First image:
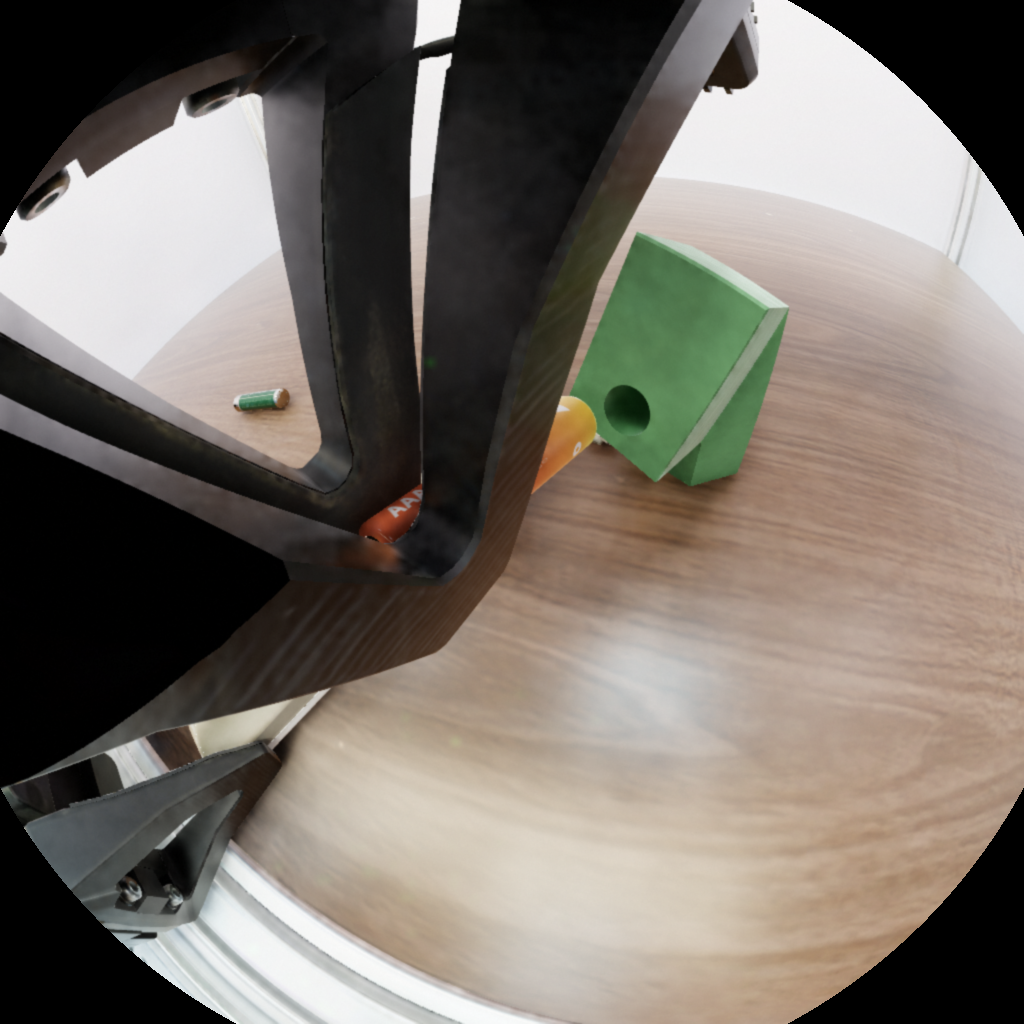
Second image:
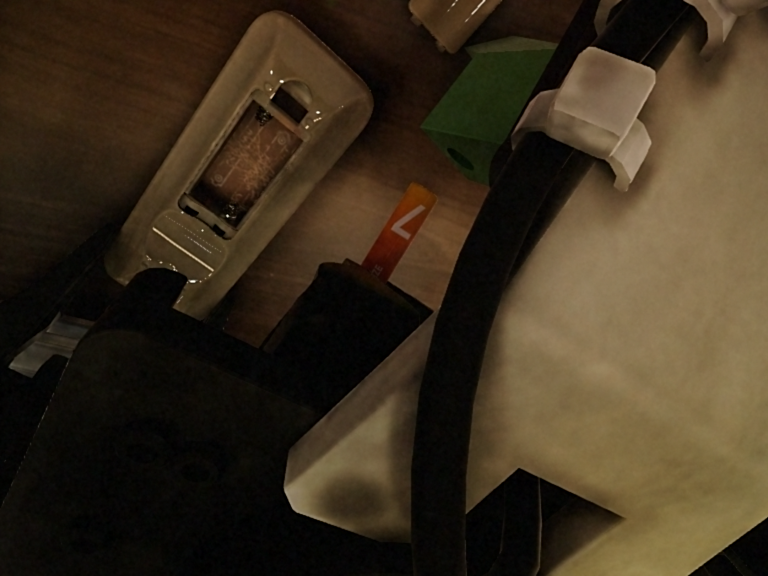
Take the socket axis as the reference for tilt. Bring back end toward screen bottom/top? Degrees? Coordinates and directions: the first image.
Toward screen top, 6°
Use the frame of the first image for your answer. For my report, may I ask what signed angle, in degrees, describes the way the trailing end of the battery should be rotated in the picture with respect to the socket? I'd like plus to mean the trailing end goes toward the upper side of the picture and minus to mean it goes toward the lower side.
+6°
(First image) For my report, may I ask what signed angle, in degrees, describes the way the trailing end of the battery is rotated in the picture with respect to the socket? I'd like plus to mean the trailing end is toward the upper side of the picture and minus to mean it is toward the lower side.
-6°
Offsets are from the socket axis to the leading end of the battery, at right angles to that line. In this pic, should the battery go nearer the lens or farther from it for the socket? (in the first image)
Nearer
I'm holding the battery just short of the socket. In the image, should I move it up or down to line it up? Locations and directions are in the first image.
down
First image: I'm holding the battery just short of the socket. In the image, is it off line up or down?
up
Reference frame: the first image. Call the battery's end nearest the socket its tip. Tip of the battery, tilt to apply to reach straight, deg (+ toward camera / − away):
4°
